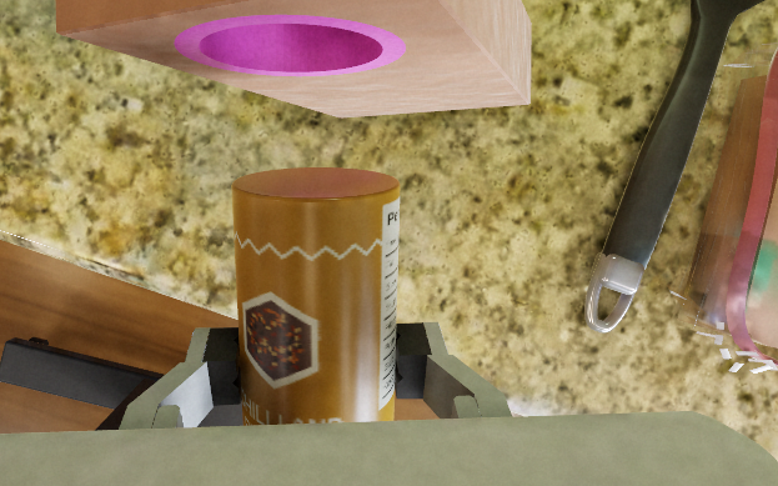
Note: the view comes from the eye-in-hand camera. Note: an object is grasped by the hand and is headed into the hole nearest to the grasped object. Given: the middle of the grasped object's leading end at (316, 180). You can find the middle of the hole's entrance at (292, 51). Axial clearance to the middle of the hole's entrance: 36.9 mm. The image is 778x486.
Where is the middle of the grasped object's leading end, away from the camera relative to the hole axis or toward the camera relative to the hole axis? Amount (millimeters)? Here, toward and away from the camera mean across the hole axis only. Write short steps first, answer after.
Leading end at (316, 180), hole at (292, 51)
Gap along the axis ≈ 36.9 mm
Pushed straight in, it lands at (315, 51)
Its miss has a component of 0.7 px toward the camera
Scale that way ≈ 0.91 px/mm
Offset = 0.7 / 0.91 = 0.8 mm
Final answer: 0.8 mm toward

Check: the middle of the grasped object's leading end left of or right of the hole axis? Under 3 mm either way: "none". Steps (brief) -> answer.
Leading end at (316, 180), hole at (292, 51)
Gap along the axis ≈ 36.9 mm
Pushed straight in, it lands at (315, 51)
Its miss has a component of 23.6 px right
Scale that way ≈ 3.5 px/mm
Offset = 23.6 / 3.5 = 6.7 mm
Final answer: right

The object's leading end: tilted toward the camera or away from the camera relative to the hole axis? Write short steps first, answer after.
If it were straight, the object would be seen about 88° from end-on
It's seen about 101° from end-on
Its rear end leans 101 - 88 = 13° away from the camera, so its leading end points toward the camera
Final answer: toward

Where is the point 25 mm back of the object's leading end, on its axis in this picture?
(317, 262)

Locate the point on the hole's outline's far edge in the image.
(293, 72)

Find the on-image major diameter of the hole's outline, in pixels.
183

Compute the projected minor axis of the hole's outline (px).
48

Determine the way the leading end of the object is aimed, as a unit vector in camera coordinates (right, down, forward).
[0.00, -0.97, -0.25]

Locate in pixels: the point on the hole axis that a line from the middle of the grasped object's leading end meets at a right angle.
(292, 180)

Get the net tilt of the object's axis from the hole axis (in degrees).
13
